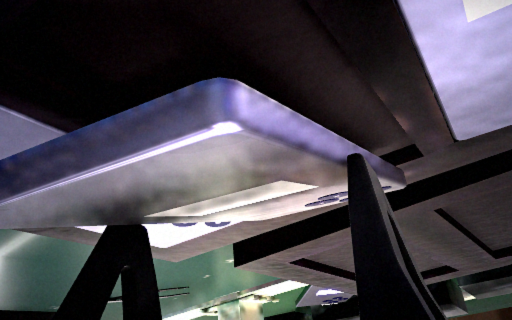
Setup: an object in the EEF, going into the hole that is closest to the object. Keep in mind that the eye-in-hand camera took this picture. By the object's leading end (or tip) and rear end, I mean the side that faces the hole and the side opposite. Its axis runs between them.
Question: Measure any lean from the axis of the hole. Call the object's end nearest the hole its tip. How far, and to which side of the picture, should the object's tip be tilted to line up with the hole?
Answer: 3° to the right
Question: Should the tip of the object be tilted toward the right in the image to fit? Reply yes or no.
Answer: yes
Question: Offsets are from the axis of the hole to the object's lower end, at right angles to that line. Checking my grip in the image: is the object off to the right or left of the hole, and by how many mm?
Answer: Left, 7 mm
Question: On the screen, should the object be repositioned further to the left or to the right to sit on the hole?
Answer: It should be repositioned further to the right.
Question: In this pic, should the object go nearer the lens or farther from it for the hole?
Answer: Farther
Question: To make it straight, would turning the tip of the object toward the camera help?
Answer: No
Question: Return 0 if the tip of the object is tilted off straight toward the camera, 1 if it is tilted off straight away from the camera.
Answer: 0
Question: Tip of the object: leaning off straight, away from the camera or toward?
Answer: Toward
